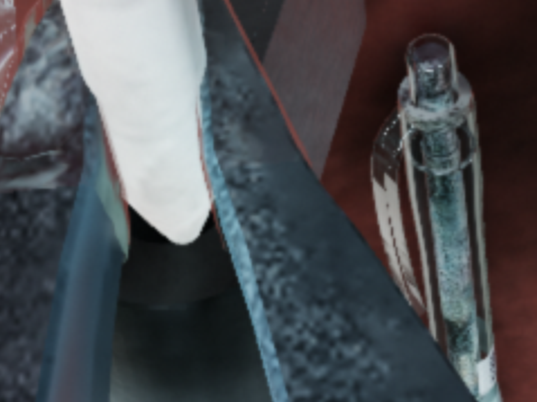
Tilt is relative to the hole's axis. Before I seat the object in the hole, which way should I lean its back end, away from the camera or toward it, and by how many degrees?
Away from the camera, by 8.6 degrees.
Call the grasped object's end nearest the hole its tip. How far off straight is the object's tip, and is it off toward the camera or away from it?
8.6°, away from the camera
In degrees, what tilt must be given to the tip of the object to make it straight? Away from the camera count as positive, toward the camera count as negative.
-8.6°
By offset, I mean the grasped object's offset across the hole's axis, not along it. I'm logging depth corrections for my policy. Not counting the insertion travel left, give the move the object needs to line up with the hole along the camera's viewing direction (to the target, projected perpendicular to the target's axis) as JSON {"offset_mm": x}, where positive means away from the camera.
{"offset_mm": 6.5}
